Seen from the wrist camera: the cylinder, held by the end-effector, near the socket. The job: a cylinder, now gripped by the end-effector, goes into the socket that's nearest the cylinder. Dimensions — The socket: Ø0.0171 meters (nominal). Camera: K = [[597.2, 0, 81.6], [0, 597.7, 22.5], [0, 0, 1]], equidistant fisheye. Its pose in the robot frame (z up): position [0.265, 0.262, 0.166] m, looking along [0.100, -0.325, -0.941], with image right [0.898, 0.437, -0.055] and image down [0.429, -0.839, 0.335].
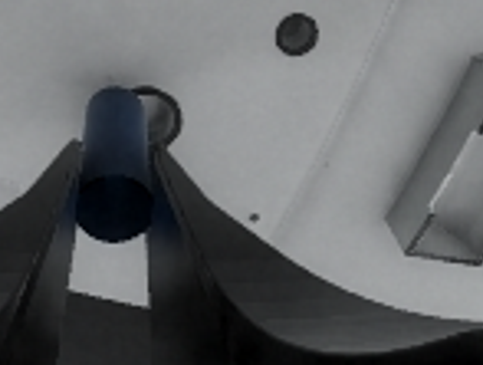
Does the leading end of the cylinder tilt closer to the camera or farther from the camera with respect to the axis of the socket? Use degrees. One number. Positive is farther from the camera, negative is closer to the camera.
5
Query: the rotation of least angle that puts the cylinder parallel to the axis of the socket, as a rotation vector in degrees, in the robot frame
[5, 2, 0]
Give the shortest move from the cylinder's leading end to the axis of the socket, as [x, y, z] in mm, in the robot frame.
[10.1, -1.3, 0.0]
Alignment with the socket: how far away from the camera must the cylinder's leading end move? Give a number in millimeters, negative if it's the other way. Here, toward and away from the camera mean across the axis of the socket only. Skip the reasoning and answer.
6
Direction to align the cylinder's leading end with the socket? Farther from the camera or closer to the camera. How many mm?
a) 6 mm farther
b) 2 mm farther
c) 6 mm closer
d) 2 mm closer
a
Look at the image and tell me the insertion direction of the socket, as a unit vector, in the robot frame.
[0.00, 0.00, -1.00]
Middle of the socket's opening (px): (144, 121)
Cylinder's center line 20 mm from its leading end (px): (115, 145)
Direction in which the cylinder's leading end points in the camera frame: [0.06, -0.24, 0.97]
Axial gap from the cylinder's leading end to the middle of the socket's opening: 6 mm
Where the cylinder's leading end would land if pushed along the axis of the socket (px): (115, 103)
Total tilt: 5 deg
